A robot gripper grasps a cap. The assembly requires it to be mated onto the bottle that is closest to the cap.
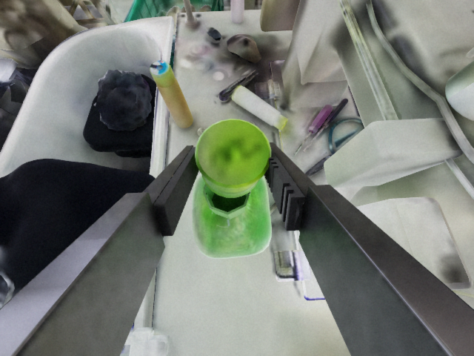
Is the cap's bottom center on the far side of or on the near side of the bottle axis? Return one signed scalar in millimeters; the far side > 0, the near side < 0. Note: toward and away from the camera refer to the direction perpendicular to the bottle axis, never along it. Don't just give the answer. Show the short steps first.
Bottom at [231, 168], bottle at [227, 189]
Gap along the axis ≈ 4.6 mm
Pushed straight on, it lands at [231, 171]
Its miss has a component of 17.5 px to the far side
Scale that way ≈ 1.5 px/mm
Offset = 17.5 / 1.5 = 11.7 mm
Answer: 11.7

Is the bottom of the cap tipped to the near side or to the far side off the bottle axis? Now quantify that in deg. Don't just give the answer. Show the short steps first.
If it were straight, the cap would be seen about 22° from end-on
It's seen about 16° from end-on
Its top leans 22 - 16 = 6° to the near side, so its bottom points to the far side
Answer: 6 deg to the far side
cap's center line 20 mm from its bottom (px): [230, 157]
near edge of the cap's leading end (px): [236, 198]
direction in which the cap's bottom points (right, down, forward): [0.00, 0.23, 0.97]
